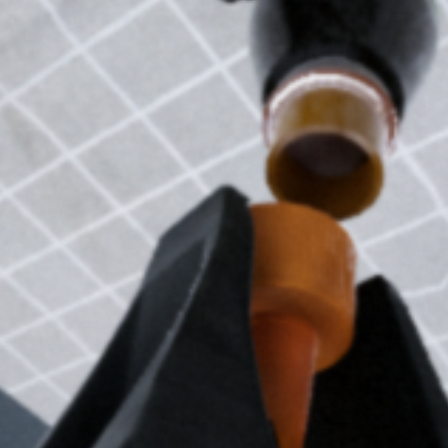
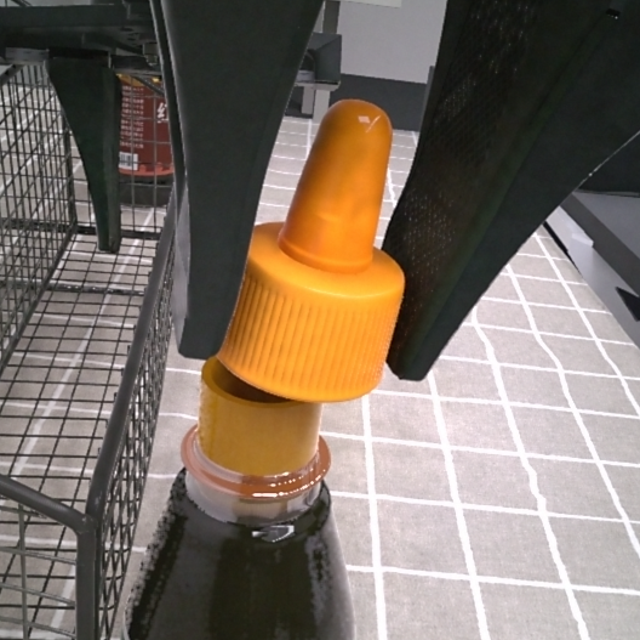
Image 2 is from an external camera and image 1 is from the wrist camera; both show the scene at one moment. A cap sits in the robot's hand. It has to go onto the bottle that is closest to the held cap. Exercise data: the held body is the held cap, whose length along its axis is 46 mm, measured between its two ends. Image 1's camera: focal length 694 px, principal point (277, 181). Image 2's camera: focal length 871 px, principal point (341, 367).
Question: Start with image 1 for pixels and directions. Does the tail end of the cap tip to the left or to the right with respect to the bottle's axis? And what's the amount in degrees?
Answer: Right, 4.3 degrees

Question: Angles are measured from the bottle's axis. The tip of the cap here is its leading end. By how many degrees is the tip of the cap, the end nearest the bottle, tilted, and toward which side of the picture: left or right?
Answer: 4.3° to the left

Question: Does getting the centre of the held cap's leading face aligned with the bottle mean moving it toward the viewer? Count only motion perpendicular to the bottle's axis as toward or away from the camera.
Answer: Yes

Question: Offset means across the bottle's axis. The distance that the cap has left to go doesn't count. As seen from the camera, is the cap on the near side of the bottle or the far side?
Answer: far

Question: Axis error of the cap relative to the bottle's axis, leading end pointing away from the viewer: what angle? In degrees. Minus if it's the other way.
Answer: -5.6
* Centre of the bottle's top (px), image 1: (323, 175)
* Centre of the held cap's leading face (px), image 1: (280, 256)
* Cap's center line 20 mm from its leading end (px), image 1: (273, 336)
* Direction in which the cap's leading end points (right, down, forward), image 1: [0.06, -0.67, 0.74]
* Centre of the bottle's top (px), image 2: (264, 374)
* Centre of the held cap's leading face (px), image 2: (297, 354)
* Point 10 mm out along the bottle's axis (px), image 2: (268, 330)
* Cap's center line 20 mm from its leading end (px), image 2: (323, 254)
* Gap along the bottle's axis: 12.5 mm
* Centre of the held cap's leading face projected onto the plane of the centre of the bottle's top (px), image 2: (290, 413)
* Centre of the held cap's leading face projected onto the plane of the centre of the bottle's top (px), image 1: (287, 218)
